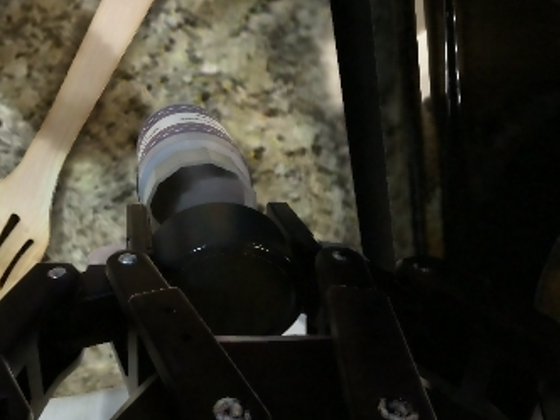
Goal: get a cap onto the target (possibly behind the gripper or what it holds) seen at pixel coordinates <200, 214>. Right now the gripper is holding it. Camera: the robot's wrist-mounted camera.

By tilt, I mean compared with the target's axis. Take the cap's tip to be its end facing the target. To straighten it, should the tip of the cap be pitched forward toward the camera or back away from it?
The tip should be pitched back away from the camera.

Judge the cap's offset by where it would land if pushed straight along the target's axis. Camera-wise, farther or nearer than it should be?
Farther

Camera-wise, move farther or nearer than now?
Nearer
